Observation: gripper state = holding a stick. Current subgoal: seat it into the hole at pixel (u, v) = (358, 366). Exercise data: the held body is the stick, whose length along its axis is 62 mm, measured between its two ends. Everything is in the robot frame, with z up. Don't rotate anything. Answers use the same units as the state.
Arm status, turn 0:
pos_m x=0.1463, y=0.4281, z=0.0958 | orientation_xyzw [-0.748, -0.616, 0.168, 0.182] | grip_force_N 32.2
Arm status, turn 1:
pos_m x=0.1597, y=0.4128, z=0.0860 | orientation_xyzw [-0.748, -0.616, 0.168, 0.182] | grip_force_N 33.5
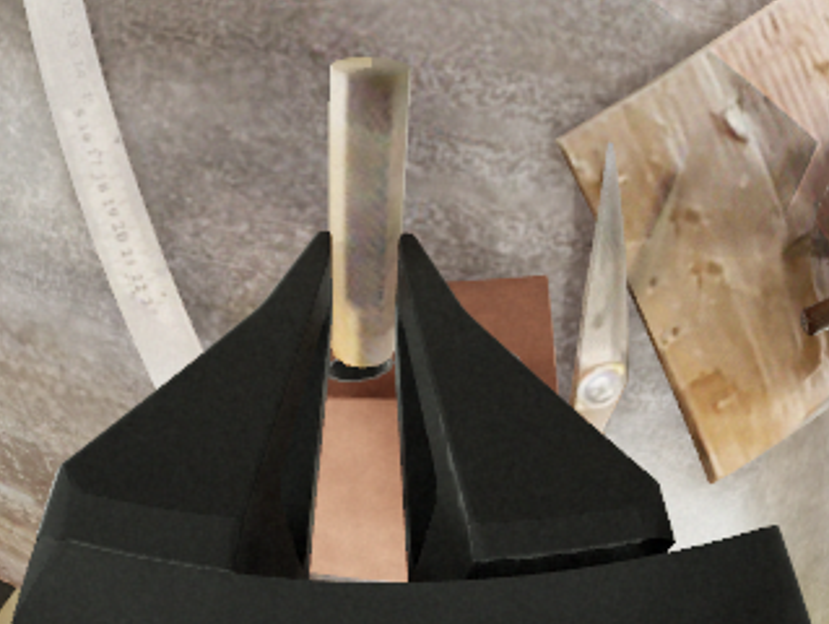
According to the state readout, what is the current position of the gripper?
x=0.1597, y=0.4128, z=0.0860
